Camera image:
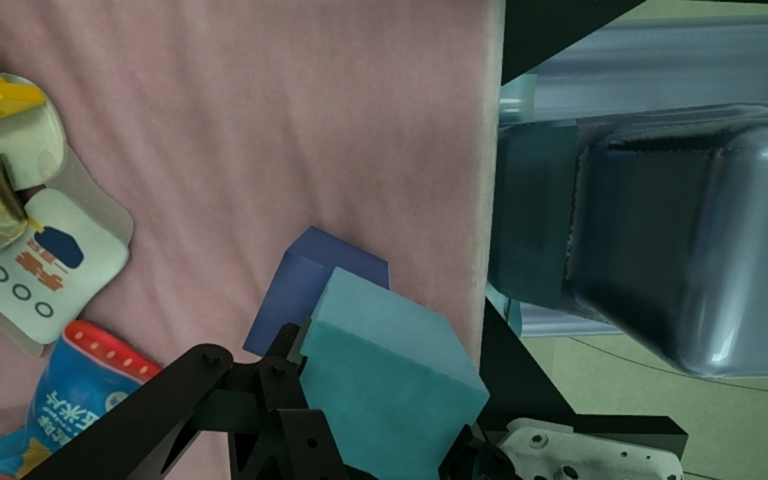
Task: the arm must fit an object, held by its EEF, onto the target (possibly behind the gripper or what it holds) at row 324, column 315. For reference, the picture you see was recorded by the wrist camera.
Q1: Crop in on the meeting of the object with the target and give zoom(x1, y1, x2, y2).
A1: zoom(160, 60, 580, 480)
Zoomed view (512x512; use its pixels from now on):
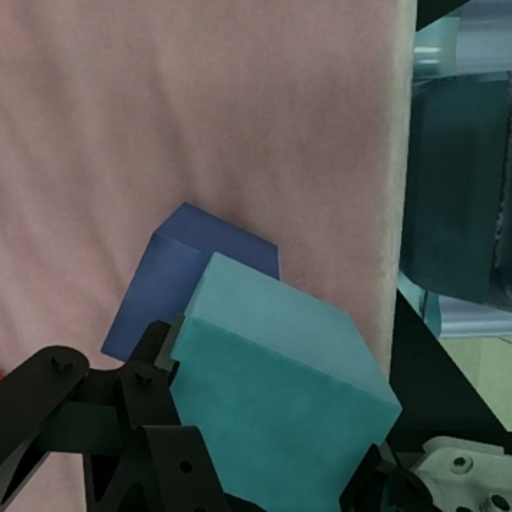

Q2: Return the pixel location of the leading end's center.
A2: (250, 345)

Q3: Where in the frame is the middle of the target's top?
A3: (189, 322)

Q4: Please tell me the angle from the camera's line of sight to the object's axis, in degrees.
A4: 28.2°

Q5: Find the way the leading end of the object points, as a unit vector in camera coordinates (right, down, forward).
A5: [-0.05, -0.18, 0.98]

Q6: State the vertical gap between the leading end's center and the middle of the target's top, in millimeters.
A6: 6.3 mm

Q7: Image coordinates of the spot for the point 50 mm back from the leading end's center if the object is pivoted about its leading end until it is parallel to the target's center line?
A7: (244, 424)

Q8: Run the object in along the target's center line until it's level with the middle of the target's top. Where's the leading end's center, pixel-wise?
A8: (251, 338)

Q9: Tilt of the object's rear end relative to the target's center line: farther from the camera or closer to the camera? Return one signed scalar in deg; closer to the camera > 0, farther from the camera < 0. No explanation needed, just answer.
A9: 4.4

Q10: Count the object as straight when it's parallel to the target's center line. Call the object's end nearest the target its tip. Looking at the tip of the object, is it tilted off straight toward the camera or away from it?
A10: Away

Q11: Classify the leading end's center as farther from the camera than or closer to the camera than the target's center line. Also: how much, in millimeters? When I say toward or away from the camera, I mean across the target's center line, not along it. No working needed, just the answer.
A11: Farther, 1.6 mm
